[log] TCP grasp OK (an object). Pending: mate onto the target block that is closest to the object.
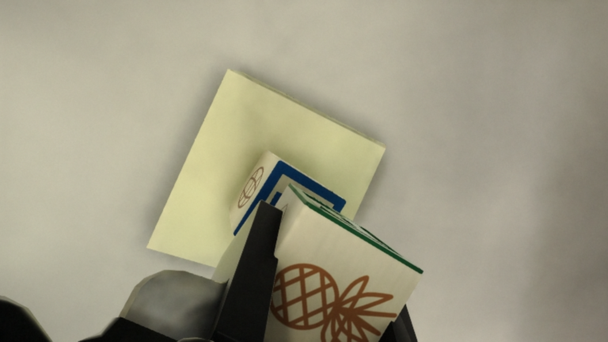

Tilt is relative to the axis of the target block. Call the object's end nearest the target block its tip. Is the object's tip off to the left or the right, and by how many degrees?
The right, 6°
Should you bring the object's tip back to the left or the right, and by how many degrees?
The left, 6°
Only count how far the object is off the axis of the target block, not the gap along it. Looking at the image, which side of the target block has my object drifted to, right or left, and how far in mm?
Left, 0.9 mm
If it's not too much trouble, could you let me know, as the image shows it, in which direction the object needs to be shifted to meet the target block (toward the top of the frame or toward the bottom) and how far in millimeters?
Toward the top of the frame, 4.0 mm
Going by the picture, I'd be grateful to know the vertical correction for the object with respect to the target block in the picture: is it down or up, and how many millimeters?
Up, 4.0 mm
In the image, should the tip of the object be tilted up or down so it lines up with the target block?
up
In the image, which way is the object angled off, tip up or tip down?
Tip down
